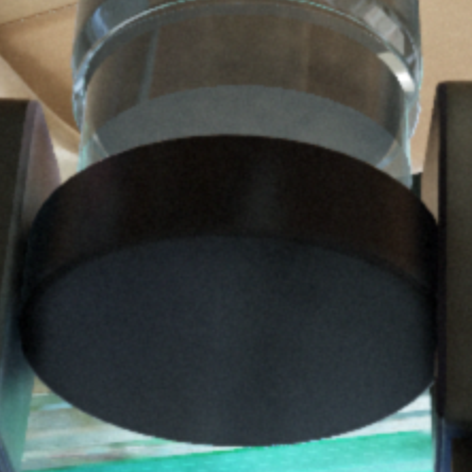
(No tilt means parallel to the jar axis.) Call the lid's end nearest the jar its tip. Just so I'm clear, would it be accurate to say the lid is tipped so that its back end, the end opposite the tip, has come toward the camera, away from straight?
Yes

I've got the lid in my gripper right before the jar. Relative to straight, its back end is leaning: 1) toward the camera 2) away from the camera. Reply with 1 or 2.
1

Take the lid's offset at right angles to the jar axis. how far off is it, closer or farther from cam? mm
farther, 2.4 mm
